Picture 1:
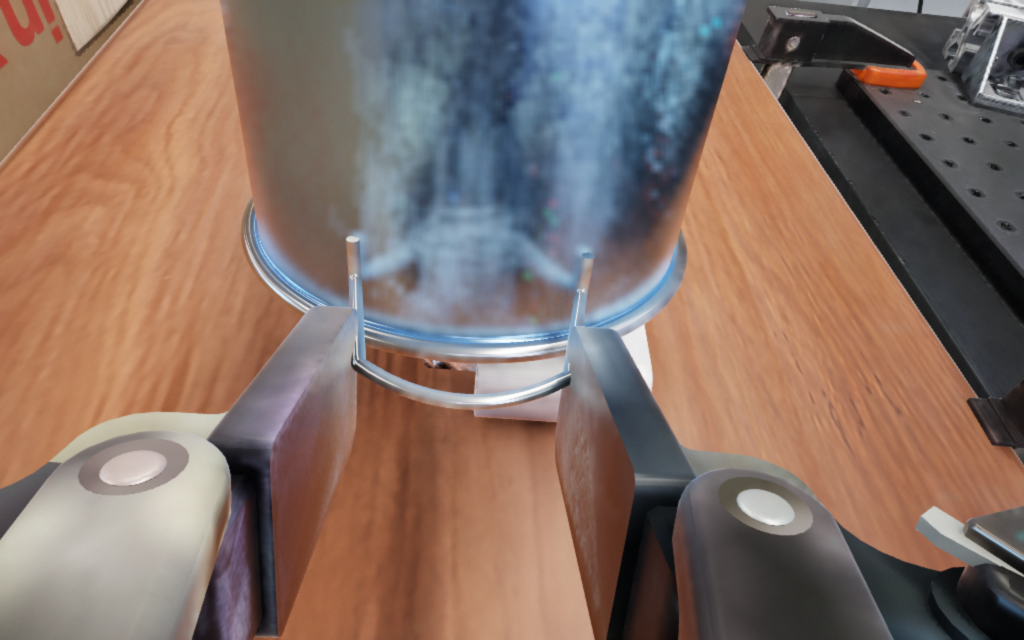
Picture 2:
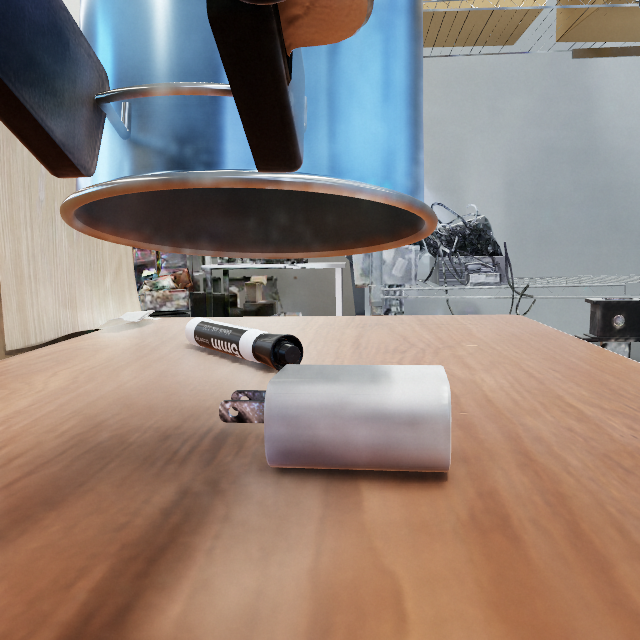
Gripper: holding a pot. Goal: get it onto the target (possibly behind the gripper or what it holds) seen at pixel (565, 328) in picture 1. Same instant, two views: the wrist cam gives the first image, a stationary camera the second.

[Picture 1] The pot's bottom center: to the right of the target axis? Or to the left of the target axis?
left

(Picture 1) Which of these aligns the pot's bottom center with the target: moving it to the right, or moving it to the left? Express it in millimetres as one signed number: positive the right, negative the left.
27.2

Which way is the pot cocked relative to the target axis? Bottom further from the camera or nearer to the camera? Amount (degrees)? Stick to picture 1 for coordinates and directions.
nearer, 9°

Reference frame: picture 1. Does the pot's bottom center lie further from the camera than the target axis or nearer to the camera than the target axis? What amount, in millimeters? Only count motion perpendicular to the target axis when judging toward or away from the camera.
nearer, 7.8 mm

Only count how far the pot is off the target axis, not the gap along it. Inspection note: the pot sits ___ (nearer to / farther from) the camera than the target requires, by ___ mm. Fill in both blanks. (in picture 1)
Nearer to, 7.8 mm

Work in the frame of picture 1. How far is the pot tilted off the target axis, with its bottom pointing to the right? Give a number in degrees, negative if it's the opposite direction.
1

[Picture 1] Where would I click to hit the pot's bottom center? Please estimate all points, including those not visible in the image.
(471, 221)

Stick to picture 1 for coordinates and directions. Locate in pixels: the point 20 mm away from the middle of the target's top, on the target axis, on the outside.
(577, 276)

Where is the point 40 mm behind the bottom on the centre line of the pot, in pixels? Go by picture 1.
(484, 35)

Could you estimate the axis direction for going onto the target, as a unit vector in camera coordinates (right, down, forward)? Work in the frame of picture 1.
[-0.10, 0.68, 0.73]

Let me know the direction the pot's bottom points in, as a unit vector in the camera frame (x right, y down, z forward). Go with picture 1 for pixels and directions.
[-0.10, 0.79, 0.61]

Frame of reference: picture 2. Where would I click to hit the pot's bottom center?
(254, 232)

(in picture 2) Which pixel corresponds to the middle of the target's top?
(360, 371)

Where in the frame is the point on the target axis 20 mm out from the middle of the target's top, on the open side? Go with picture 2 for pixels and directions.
(360, 299)

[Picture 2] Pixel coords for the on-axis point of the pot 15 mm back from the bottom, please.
(255, 177)

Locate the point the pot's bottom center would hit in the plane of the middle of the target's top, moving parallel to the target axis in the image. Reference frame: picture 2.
(258, 374)

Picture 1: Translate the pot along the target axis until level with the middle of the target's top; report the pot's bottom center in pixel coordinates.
(464, 334)

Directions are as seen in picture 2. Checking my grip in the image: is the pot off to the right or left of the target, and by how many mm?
Left, 28.2 mm

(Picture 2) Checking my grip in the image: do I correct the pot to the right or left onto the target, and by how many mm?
Right, 28.2 mm
